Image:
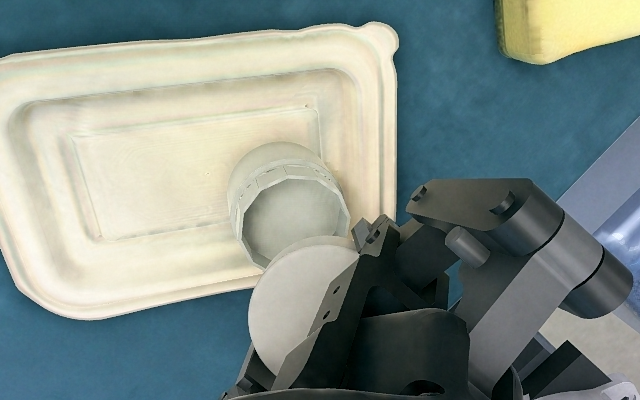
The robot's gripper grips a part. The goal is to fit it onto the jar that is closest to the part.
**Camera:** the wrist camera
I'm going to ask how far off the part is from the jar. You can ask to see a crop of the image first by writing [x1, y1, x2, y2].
[170, 50, 520, 400]
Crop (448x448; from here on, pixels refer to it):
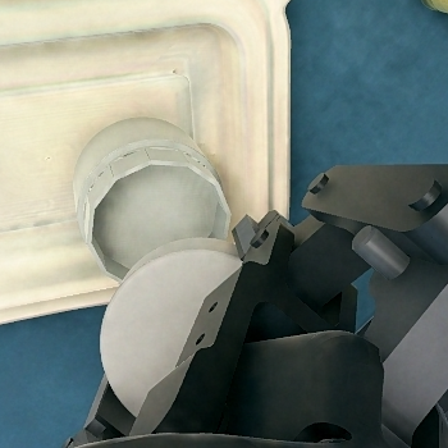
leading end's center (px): [201, 326]
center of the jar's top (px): [160, 228]
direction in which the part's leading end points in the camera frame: [0.06, -0.13, 0.99]
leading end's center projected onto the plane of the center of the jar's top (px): [180, 275]

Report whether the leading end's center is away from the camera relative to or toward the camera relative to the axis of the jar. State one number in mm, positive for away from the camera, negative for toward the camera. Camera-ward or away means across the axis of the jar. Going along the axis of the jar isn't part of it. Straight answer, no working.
20

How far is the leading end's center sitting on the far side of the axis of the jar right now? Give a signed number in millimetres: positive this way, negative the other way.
20

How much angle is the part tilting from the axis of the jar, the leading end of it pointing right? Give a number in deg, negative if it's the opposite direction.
10.2

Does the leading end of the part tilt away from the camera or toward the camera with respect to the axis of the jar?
away

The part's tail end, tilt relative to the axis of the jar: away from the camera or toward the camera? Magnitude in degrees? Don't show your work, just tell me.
toward, 20.0°

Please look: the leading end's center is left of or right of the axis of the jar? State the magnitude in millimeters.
0 mm
